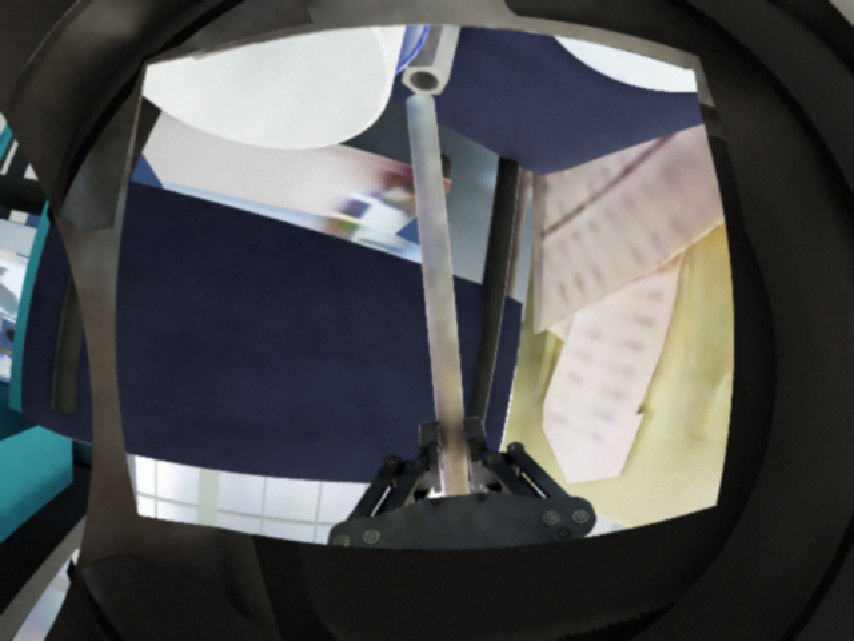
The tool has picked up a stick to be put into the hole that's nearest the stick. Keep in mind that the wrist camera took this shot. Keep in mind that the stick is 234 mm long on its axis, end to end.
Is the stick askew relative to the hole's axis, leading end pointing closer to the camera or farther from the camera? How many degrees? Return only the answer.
closer, 11 degrees
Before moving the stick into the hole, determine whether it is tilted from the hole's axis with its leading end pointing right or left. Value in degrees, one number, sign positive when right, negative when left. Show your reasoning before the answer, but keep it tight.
Leading end at (419, 100)
50 mm back along its center line: (430, 198)
If it were straight, that would be at (398, 188)
The difference has a component of 34.5 px right
At about 2.31 px/mm, that's 34.5 / 2.31 = 14.9 mm
Its back end leans asin(14.9 / 50) = 17° that way, so its leading end points left
=> -17
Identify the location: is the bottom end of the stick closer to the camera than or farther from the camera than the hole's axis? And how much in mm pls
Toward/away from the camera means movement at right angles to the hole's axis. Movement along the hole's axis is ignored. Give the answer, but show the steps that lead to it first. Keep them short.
Leading end at (419, 100), hole at (424, 81)
Gap along the axis ≈ 12.7 mm
Pushed straight in, it lands at (424, 82)
Its miss has a component of 0.7 px farther from the camera
Scale that way ≈ 1.31 px/mm
Offset = 0.7 / 1.31 = 0.5 mm
=> farther, 0.5 mm
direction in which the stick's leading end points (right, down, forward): [-0.09, -0.99, -0.11]
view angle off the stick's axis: 62 degrees
